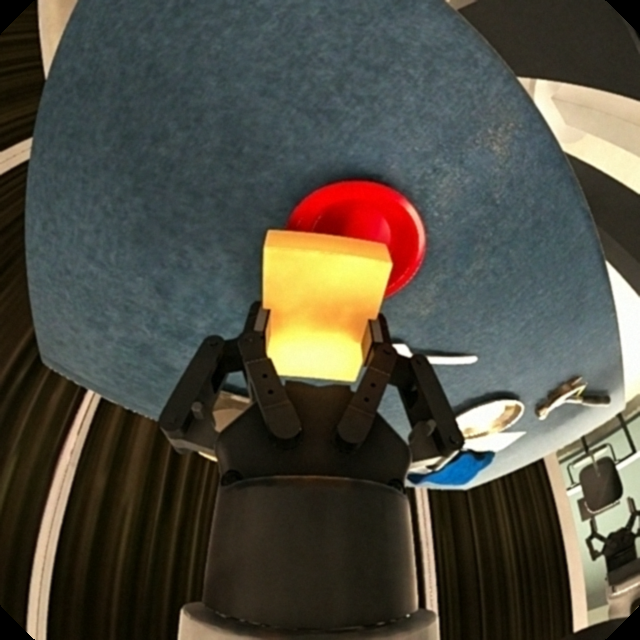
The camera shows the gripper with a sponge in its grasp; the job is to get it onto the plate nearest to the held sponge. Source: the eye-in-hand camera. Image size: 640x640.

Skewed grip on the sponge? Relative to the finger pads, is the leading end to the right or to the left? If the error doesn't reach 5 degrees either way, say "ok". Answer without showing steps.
ok
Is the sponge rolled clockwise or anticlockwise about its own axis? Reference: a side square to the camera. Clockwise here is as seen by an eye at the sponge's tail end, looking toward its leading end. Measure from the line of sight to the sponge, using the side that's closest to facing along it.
clockwise
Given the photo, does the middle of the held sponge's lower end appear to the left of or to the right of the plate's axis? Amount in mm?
left, 26.6 mm
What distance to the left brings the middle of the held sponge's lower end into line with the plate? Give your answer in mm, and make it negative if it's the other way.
-26.6
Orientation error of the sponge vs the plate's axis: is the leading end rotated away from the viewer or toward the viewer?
away
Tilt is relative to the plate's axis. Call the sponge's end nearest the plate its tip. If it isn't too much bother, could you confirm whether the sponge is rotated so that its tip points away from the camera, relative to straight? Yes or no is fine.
Yes
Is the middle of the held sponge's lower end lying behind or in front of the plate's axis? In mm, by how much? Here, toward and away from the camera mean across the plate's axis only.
behind, 27.4 mm
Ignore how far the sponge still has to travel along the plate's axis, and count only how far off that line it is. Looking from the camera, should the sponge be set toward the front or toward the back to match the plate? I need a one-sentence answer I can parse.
It should be set toward the front.
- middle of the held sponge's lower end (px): [318, 304]
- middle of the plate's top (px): [355, 250]
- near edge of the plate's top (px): [353, 180]
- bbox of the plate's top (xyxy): [282, 181, 425, 304]
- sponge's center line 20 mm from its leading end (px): [318, 323]
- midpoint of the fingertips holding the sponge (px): [318, 311]
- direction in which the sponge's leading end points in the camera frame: [0.02, -0.65, 0.76]
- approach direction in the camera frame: [0.01, -0.70, 0.72]
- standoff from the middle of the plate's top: 21.7 mm
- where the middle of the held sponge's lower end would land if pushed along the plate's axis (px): [319, 284]
